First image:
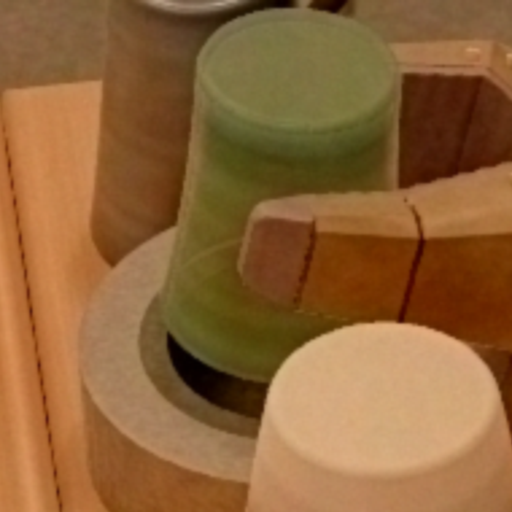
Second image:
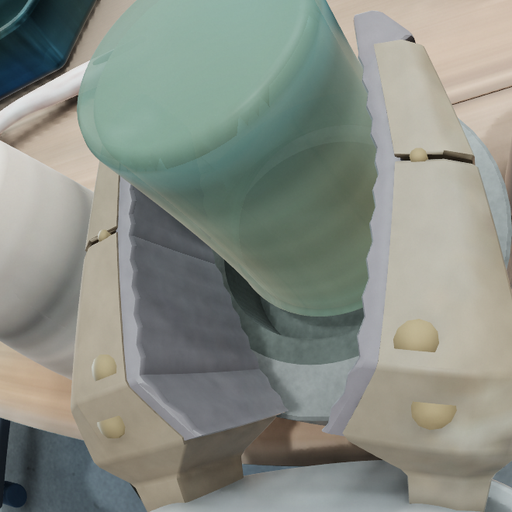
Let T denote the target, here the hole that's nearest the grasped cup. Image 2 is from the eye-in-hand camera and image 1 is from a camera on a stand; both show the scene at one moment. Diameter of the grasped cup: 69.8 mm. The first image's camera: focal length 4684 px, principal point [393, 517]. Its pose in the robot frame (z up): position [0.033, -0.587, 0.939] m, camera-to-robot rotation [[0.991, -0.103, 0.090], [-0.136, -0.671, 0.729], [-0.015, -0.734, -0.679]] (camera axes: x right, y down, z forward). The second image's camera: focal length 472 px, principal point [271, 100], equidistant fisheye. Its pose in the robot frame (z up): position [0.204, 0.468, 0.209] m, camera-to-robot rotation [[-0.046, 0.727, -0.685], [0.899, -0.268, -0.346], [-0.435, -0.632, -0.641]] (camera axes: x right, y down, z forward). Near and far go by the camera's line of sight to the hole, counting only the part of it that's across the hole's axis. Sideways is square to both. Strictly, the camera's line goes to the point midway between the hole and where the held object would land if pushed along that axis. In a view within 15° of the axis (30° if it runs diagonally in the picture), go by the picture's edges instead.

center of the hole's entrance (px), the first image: [297, 335]
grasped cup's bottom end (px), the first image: [282, 307]
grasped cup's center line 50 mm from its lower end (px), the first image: [292, 166]
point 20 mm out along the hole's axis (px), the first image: [295, 281]
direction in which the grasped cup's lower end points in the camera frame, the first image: [-0.07, 0.75, 0.66]
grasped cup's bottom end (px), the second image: [328, 211]
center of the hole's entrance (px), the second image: [320, 231]
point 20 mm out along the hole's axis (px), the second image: [296, 203]
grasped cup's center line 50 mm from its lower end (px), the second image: [259, 130]
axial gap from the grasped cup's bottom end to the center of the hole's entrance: 6.5 mm
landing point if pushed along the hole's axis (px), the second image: [335, 220]
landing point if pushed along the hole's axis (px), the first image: [283, 324]
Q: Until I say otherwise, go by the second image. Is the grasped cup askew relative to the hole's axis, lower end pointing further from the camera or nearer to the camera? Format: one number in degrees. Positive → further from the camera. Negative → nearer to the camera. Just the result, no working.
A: 5
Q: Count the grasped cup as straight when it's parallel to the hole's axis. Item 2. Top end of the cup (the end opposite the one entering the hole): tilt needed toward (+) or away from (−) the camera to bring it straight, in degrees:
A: -5°
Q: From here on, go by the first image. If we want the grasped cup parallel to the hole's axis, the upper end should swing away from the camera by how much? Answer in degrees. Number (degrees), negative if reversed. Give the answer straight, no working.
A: -1
